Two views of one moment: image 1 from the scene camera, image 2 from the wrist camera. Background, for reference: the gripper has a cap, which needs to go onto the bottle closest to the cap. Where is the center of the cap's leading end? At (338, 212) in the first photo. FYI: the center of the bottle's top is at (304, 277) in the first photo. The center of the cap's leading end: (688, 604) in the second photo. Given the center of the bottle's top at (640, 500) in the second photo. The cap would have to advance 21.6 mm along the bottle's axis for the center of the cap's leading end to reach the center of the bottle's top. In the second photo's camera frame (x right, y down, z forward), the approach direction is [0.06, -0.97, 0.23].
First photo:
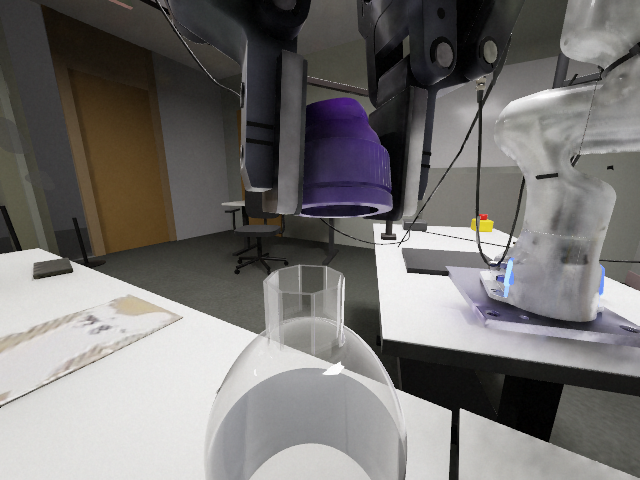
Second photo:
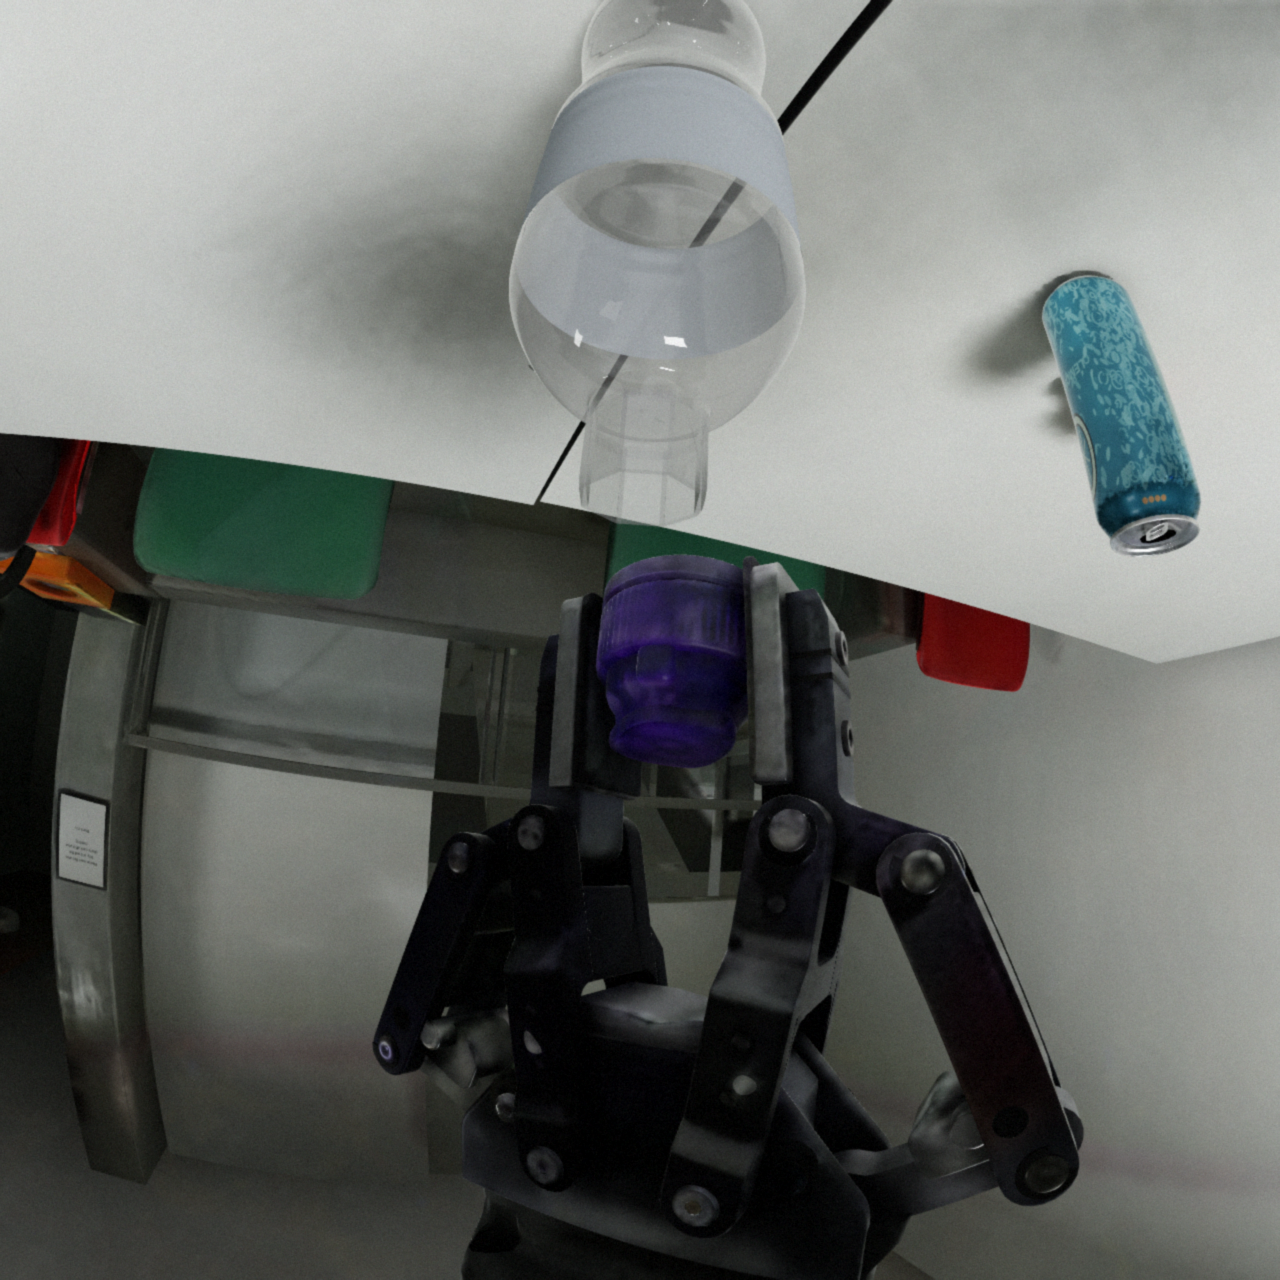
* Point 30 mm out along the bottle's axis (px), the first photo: (303, 183)
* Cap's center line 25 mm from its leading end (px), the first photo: (337, 131)
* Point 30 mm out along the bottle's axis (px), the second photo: (631, 645)
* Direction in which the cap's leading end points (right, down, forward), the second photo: [0.11, -0.88, 0.46]
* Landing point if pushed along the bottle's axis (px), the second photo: (692, 501)
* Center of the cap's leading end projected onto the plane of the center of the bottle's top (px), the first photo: (336, 277)
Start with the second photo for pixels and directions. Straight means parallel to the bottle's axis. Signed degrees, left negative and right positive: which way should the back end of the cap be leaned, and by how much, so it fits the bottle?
+3°
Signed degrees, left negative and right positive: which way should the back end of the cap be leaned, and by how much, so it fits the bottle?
+3°
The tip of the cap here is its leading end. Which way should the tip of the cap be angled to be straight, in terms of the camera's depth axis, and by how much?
Toward the camera, 15°
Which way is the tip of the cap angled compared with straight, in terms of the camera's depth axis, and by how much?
Away from the camera, 15°
